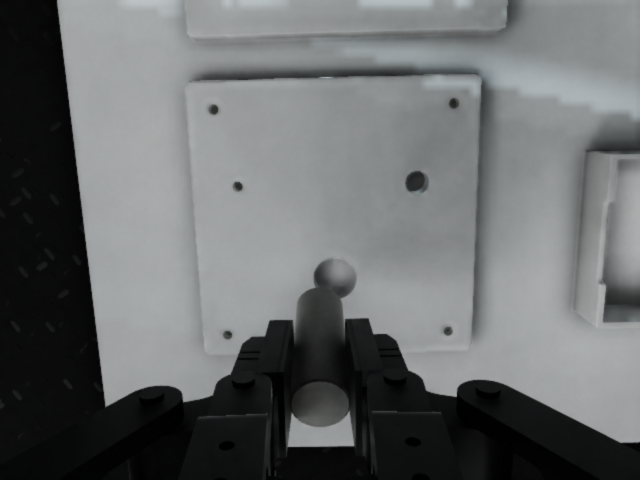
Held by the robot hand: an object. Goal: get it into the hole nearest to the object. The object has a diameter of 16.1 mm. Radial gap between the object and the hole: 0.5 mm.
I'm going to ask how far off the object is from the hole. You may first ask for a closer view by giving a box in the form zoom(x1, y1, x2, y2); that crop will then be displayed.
zoom(210, 210, 460, 460)
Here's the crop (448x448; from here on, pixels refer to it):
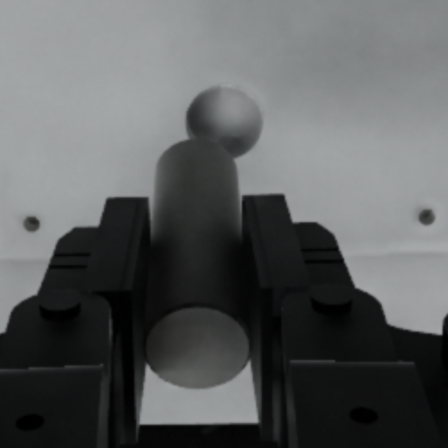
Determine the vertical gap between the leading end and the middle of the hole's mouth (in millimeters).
29.2 mm
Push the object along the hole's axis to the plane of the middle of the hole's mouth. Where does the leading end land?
[198, 130]
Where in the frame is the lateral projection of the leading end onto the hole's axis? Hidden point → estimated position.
[226, 164]
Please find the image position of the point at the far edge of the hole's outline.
[224, 159]
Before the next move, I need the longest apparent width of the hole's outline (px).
77 px
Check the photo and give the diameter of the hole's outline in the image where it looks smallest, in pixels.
73 px
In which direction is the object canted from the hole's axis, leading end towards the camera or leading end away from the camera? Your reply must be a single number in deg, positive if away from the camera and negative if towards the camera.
-12
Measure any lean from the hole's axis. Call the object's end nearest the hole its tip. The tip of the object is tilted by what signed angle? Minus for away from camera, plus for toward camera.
+12°
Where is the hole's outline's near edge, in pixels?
[224, 85]
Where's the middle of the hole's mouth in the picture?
[224, 122]
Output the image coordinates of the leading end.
[196, 174]
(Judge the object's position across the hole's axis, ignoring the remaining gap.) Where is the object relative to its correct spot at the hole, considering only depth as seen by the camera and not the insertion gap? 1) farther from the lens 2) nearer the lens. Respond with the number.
1
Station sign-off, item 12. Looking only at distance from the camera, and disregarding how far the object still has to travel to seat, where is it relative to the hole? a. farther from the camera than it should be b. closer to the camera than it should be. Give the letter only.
a
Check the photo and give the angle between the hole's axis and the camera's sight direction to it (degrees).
16 degrees
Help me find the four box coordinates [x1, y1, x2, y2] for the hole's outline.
[186, 85, 262, 158]
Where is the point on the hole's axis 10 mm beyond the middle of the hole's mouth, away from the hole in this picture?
[225, 135]
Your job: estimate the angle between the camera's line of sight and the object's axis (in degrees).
31 degrees
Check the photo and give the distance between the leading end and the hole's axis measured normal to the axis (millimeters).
6.2 mm
